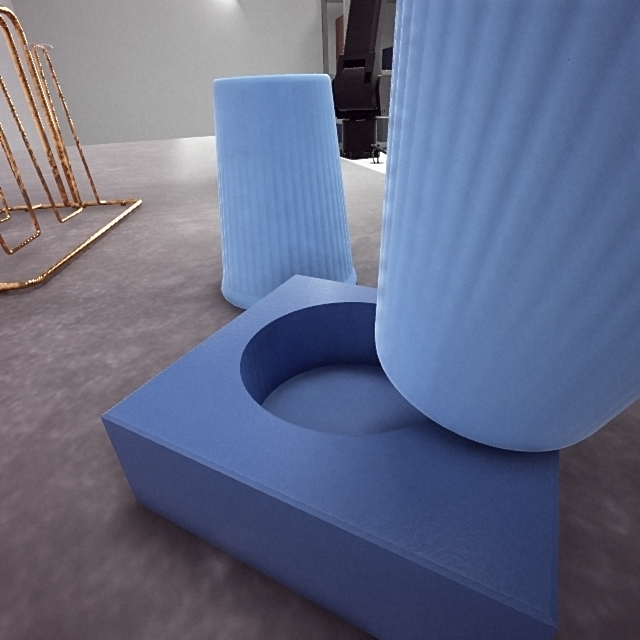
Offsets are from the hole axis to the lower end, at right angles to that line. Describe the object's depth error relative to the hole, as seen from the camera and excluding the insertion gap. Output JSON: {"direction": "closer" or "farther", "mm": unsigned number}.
{"direction": "closer", "mm": 4.3}
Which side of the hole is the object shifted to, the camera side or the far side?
The camera side, 4.3 mm.
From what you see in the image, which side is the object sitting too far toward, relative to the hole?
The right
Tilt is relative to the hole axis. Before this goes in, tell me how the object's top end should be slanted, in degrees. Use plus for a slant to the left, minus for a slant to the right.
+9°
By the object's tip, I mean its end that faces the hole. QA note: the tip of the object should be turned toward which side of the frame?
Right
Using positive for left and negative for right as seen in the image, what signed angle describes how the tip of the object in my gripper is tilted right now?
9°
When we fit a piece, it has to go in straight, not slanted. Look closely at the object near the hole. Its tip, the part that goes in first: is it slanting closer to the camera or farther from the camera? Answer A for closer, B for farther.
B
